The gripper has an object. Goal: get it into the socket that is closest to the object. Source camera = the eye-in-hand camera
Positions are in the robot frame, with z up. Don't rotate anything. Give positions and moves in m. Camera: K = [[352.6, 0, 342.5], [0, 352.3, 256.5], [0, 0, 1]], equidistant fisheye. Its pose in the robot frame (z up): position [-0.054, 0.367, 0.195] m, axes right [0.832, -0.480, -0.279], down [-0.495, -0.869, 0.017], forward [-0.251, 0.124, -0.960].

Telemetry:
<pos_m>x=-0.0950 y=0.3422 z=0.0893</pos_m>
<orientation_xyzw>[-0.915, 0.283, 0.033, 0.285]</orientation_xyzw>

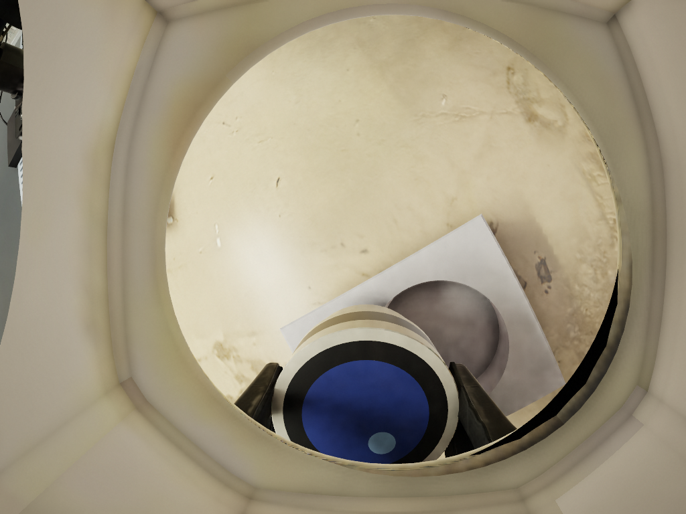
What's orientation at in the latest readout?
[-0.915, 0.283, 0.033, 0.285]
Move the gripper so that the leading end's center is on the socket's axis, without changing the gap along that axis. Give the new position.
x=-0.0681 y=0.3307 z=0.0893
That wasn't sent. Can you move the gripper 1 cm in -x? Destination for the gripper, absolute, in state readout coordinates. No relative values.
x=-0.1050 y=0.3422 z=0.0893
